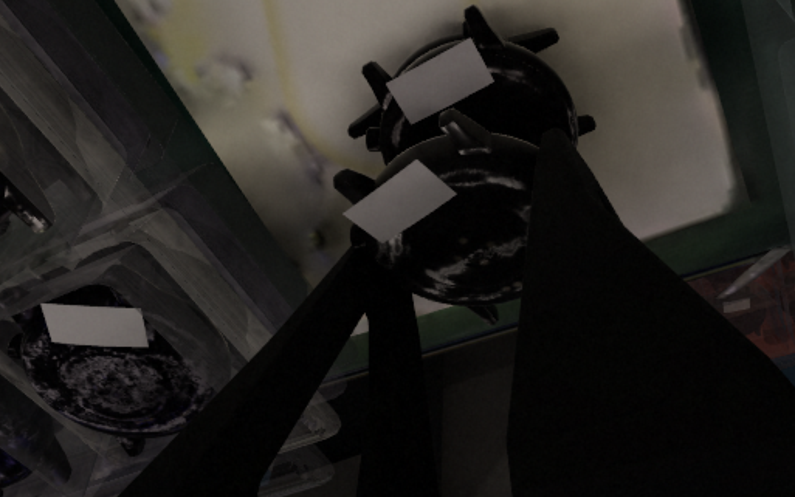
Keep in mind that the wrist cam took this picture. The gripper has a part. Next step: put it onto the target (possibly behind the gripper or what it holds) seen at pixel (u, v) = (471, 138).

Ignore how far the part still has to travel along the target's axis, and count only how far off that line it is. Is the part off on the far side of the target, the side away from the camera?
Yes
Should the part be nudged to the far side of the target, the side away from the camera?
No
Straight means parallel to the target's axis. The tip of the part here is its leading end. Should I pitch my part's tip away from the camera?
Yes.
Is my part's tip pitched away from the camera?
No.
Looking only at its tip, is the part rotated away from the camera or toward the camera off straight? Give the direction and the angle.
Toward the camera, 11°
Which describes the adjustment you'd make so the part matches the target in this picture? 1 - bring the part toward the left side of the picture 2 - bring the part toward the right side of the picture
2
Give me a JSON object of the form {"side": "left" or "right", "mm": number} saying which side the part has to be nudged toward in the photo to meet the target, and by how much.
{"side": "right", "mm": 1}
